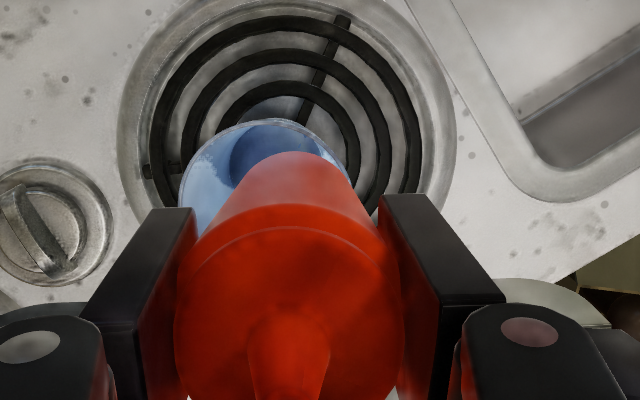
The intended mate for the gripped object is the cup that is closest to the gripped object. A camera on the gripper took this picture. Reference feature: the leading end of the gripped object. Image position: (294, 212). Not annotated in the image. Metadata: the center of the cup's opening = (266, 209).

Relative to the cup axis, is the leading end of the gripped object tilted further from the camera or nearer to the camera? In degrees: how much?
5.1 degrees further
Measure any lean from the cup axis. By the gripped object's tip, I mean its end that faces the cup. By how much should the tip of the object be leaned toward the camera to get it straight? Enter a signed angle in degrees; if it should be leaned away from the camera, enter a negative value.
5.1°
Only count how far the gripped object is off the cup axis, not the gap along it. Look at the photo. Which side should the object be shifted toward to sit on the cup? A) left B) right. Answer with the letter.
A
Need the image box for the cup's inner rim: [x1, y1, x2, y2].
[182, 125, 351, 287]
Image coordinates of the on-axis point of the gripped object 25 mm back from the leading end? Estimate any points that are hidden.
(294, 233)
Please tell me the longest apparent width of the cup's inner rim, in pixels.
169
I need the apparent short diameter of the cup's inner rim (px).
161
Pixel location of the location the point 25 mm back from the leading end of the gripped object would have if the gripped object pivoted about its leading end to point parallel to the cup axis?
(292, 242)
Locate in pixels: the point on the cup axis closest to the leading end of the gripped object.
(266, 211)
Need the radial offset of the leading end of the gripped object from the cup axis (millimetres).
8
